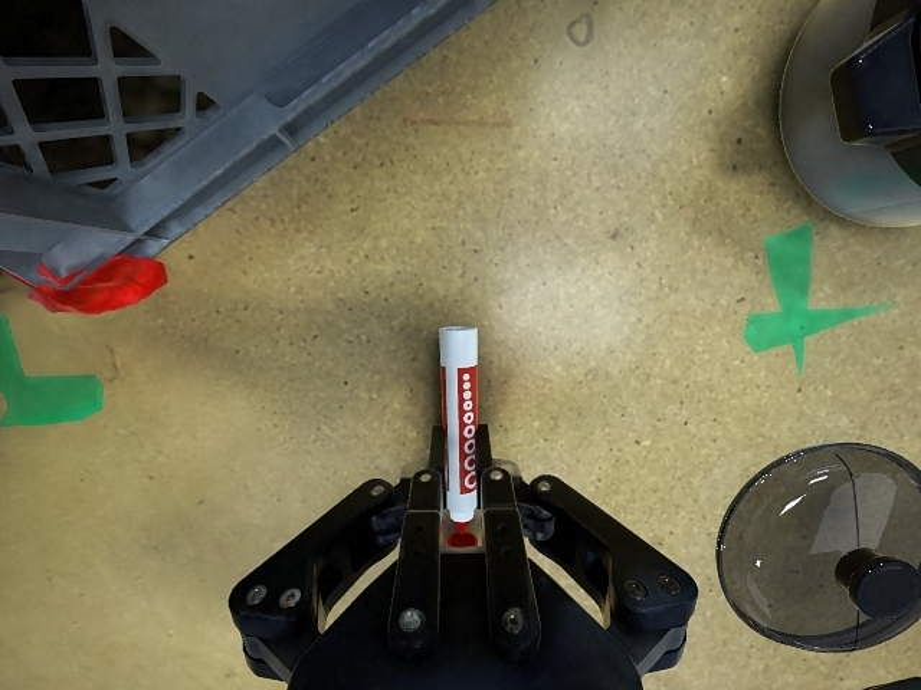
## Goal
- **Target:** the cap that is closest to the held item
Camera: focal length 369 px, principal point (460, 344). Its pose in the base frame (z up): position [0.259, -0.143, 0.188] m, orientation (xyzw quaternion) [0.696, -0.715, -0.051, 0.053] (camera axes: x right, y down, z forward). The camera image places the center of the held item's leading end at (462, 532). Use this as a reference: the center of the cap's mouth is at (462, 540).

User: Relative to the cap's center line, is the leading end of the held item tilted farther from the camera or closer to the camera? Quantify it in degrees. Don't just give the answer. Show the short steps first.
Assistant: If it were straight, the held item would be seen about 55° from end-on
It's seen about 54° from end-on
Its back end leans 55 - 54 = 1° closer to the camera, so its leading end points farther from the camera
=> 1 deg farther
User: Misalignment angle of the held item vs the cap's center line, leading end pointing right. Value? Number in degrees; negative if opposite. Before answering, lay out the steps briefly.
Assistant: Leading end at (462, 532)
50 mm back along its center line: (460, 442)
If it were straight, that would be at (459, 441)
The difference has a component of 0.7 px right
At about 1.99 px/mm, that's 0.7 / 1.99 = 0.4 mm
Its back end leans asin(0.4 / 50) = 0° that way
=> 0
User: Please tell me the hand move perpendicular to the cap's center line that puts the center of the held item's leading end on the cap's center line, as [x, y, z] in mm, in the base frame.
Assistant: [0.0, 0.0, -1.6]
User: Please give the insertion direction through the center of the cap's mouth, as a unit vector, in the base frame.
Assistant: [-1.00, 0.00, 0.00]
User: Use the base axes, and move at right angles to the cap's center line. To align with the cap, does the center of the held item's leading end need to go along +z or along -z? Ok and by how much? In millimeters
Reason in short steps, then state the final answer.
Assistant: Move right ≈ 0.0 mm, along [0.00, -1.00, -0.01]
Move farther from the camera ≈ 1.6 mm, along [0.00, 0.01, -1.00]
z: 0.0 × -0.01 + 1.6 × -1.0 = -1.6 mm
=> 1.6 mm -z
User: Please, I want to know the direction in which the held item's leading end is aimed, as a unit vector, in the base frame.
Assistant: [-1.00, 0.01, -0.01]
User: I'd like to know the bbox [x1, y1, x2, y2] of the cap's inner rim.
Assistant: [450, 532, 474, 549]
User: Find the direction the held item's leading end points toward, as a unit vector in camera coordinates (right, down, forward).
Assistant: [0.02, 0.99, 0.16]
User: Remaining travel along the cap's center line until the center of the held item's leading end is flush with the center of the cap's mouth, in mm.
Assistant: 6.1 mm
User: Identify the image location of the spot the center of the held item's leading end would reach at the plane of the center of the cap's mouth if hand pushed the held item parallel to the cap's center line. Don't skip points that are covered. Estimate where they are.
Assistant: (462, 542)
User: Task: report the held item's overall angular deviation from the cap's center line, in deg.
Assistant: 1
